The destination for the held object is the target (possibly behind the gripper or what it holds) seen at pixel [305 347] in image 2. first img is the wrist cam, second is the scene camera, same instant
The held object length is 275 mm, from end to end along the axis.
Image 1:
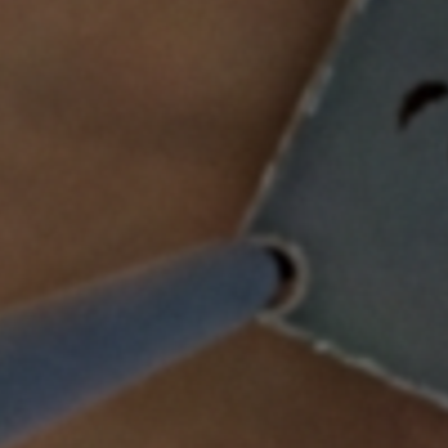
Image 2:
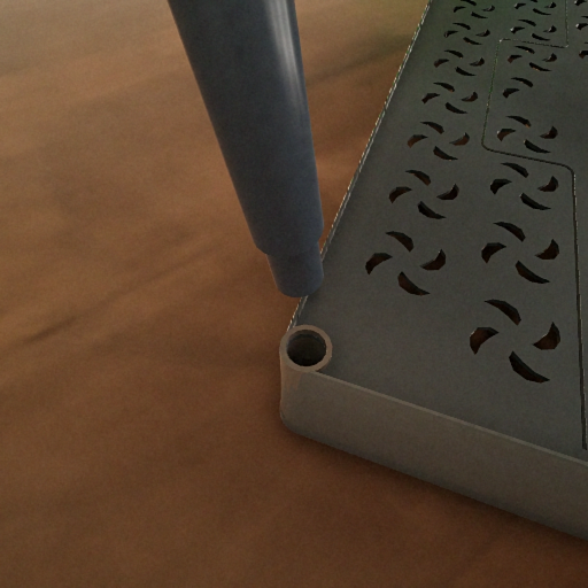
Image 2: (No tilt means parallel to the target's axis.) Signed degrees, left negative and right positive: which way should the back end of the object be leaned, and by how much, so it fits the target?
+9°

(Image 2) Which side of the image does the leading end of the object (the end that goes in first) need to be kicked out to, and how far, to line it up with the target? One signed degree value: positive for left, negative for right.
9°

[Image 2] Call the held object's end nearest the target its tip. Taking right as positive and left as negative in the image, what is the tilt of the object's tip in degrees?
9°

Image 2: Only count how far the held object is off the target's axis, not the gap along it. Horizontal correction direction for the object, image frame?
right

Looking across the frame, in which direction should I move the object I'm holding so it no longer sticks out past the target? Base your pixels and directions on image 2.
To the right.

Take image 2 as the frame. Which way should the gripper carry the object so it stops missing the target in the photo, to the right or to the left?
It should carry it to the right.

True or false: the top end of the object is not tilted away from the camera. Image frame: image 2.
True

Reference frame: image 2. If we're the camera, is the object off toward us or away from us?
away from us

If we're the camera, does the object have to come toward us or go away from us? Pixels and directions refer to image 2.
toward us

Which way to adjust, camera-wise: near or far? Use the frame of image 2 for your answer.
Near.
